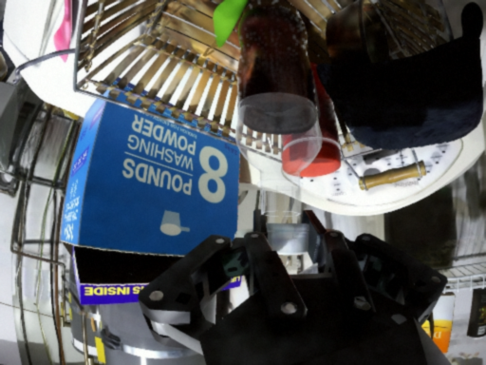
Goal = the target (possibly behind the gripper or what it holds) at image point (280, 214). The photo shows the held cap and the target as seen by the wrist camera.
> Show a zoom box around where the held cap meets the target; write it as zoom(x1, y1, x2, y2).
zoom(230, 170, 330, 270)
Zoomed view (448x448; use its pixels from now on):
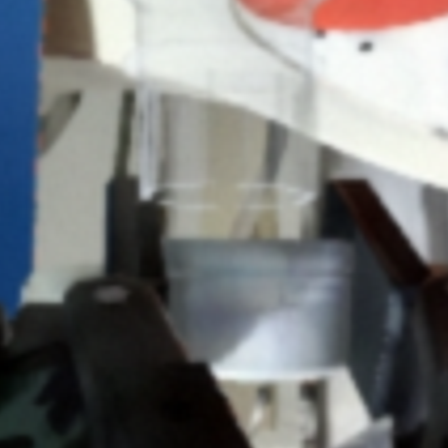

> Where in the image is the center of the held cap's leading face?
[251, 241]

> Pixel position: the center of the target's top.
[226, 197]

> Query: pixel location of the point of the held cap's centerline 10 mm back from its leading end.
[249, 308]

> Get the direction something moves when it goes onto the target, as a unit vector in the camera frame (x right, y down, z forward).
[0.05, -0.96, 0.27]

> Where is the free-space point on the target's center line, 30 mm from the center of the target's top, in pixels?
[219, 406]

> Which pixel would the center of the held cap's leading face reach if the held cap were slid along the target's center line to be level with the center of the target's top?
[251, 204]

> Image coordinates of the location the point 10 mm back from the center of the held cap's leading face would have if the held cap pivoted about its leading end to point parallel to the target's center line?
[249, 308]

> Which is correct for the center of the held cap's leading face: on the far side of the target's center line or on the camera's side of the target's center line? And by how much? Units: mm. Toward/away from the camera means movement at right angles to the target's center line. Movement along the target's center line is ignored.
Hard to tell from this view: somewhere between 3.0 mm to the far side and 21.0 mm to the far side. A closer look or another angle would help.

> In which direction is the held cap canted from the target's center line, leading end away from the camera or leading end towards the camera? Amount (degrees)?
Towards, 4.3°

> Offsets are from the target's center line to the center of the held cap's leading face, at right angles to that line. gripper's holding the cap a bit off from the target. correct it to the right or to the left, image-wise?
to the left

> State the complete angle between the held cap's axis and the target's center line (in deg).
4.3°
